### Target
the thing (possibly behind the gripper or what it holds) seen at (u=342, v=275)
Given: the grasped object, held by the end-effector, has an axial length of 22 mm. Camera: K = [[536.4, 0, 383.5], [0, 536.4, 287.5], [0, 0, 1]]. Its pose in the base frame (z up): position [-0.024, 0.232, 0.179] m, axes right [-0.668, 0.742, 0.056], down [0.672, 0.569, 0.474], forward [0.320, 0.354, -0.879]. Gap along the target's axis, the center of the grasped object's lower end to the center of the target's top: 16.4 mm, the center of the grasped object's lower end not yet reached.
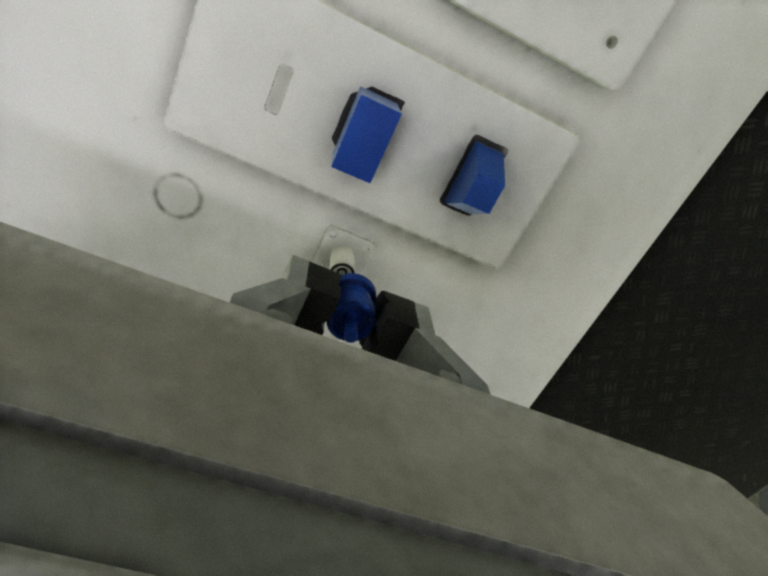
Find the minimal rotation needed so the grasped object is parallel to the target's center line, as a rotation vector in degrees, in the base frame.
[1, -2, 0]
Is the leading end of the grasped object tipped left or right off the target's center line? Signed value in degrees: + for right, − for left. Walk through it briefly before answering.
Leading end at (351, 293)
20 mm back along its center line: (351, 333)
If it were straight, that would be at (351, 330)
The difference has a component of 0.7 px left
At about 3.79 px/mm, that's 0.7 / 3.79 = 0.2 mm
Its back end leans asin(0.2 / 20) = 1° that way, so its leading end points right
=> 1
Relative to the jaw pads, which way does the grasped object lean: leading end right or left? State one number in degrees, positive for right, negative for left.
0
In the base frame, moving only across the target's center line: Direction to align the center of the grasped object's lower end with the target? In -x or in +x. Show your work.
Move right ≈ -3.0 mm, along [-0.64, 0.77, 0.00]
Move away from the camera ≈ 2.2 mm, along [0.77, 0.64, 0.00]
x: -3.0 × -0.64 + 2.2 × 0.77 = 3.6 mm
=> +x
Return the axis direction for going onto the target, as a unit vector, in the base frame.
[0.00, 0.00, -1.00]
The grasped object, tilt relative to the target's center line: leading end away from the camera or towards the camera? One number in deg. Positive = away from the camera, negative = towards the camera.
-2
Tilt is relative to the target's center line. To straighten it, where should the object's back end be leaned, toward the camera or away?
It should be leaned toward the camera.
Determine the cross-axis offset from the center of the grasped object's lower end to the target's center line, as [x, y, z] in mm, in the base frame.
[3.7, -0.9, 0.0]
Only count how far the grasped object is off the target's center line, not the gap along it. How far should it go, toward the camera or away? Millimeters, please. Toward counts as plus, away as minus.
-2.2 mm
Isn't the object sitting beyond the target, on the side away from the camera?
No
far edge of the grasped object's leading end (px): (351, 314)
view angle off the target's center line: 27°
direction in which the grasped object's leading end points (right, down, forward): [-0.04, -0.51, 0.86]
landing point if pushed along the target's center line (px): (351, 269)
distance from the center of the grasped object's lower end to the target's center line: 3.8 mm
